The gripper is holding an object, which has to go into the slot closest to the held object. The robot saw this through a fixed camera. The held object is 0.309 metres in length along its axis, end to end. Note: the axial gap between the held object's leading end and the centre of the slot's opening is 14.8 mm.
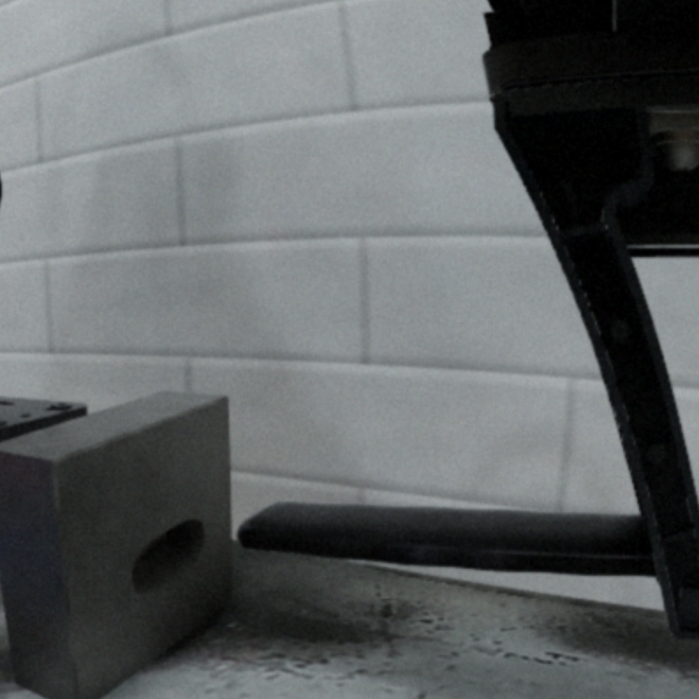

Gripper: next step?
Tilt the object's back end 5.7° toward the bottom of the picture, pivoting on its leading end. Move the object 10.1 mm toward the bottom of the picture and 5.0 mm to the near side. Then guide it straight in.
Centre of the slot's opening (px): [170, 554]
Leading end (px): [253, 523]
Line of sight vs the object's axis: 62.2°
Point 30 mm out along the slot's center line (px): [300, 586]
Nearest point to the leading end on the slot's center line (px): [231, 569]
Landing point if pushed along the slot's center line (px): [193, 511]
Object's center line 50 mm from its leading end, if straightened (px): [496, 567]
